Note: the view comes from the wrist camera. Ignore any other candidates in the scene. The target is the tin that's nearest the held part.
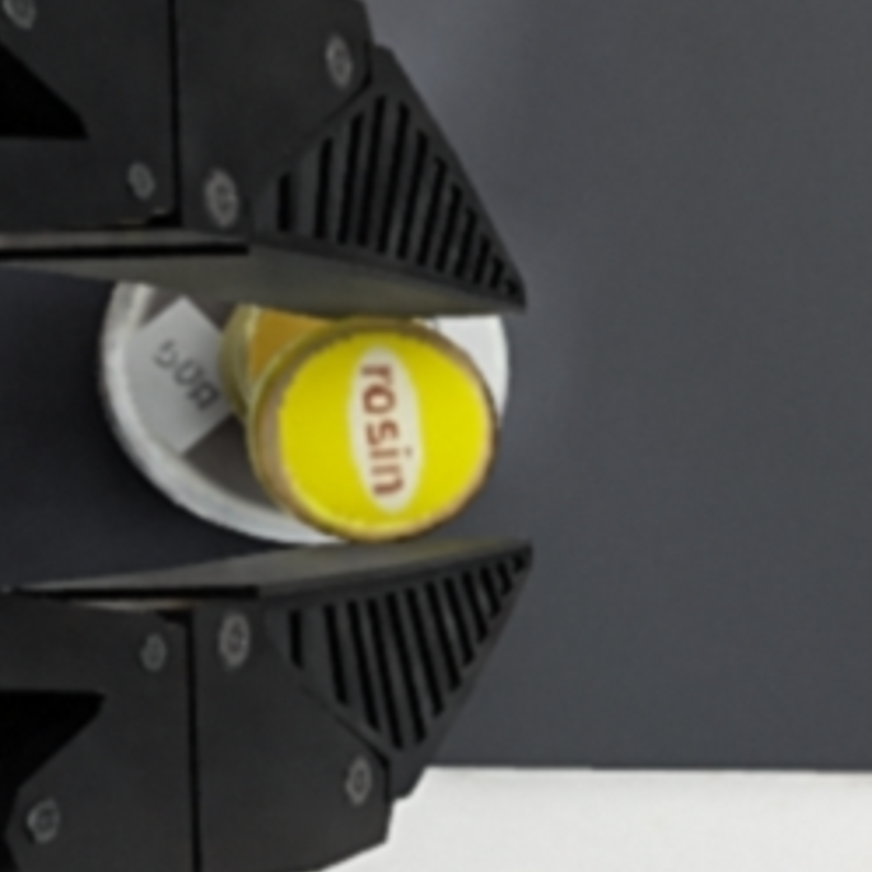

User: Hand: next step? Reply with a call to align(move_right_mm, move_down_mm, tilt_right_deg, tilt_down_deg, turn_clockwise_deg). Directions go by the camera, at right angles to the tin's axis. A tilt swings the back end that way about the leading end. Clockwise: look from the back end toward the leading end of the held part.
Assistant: align(0.7, -11.3, -1, -1, 0)
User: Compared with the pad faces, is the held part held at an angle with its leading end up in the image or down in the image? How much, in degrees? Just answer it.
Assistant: 0°
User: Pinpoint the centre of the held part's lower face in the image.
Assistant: [370, 430]
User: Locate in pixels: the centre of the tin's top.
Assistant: [340, 359]
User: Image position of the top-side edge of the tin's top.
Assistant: [340, 270]
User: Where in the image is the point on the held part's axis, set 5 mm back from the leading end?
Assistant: [378, 429]
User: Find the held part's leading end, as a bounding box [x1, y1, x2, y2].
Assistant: [246, 319, 485, 541]
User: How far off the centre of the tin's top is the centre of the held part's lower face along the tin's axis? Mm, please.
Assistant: Hard to tell from nearly end-on: probably 20 to 46 mm. A look from the side would help.
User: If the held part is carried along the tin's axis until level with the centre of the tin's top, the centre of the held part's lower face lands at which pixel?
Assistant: [334, 435]
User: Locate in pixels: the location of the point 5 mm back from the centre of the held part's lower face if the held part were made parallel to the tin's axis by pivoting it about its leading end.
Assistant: [378, 429]
